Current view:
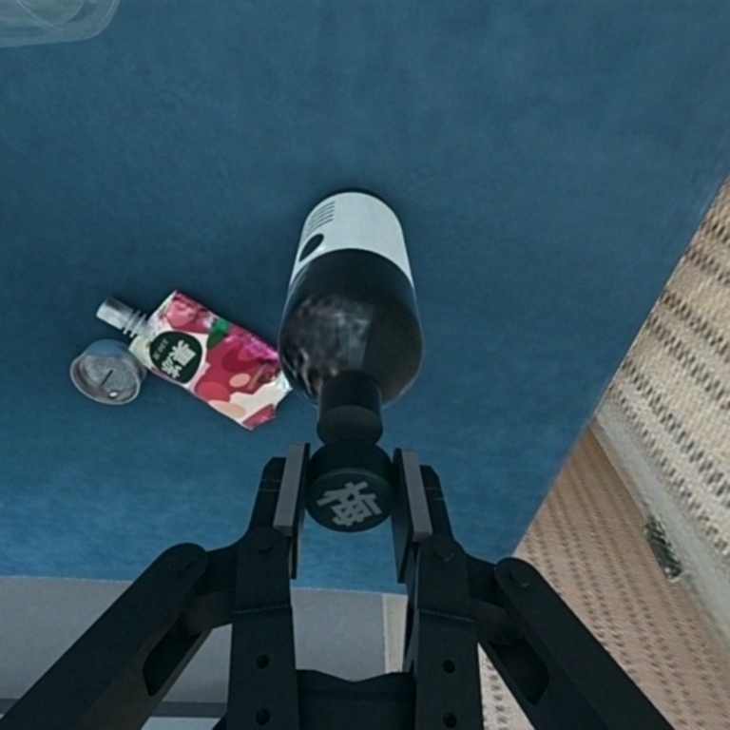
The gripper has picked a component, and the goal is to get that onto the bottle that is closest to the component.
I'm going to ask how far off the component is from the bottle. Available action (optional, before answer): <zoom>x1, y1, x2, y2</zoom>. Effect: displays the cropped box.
<zoom>240, 390, 430, 580</zoom>
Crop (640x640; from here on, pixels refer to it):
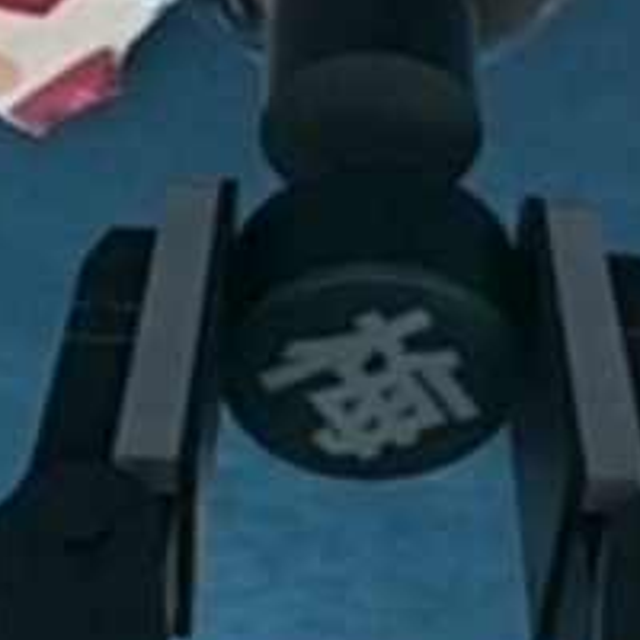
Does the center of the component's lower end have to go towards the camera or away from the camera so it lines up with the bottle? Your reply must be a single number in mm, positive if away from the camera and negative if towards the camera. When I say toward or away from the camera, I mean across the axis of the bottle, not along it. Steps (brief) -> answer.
Leading end at [373, 273], bottle at [371, 136]
Gap along the axis ≈ 12.4 mm
Pushed straight on, it lands at [374, 184]
Its miss has a component of 48.3 px away from the camera
Scale that way ≈ 6.44 px/mm
Offset = 48.3 / 6.44 = 7.5 mm
So: -7.5
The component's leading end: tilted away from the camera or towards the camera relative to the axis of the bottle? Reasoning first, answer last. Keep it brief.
If it were straight, the component would be seen about 50° from end-on
It's seen about 44° from end-on
Its back end leans 50 - 44 = 6° towards the camera, so its leading end points away from the camera
So: away
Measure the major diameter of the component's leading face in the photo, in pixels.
287 px
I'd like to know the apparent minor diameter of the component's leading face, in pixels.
210 px
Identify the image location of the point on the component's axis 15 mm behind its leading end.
[372, 385]
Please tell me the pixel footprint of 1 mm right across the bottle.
9.3
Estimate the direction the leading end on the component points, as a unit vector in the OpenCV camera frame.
[-0.03, -0.52, 0.86]
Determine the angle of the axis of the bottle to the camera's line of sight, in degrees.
45°
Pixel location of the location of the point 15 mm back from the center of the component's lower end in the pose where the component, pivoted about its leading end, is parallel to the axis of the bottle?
[371, 396]
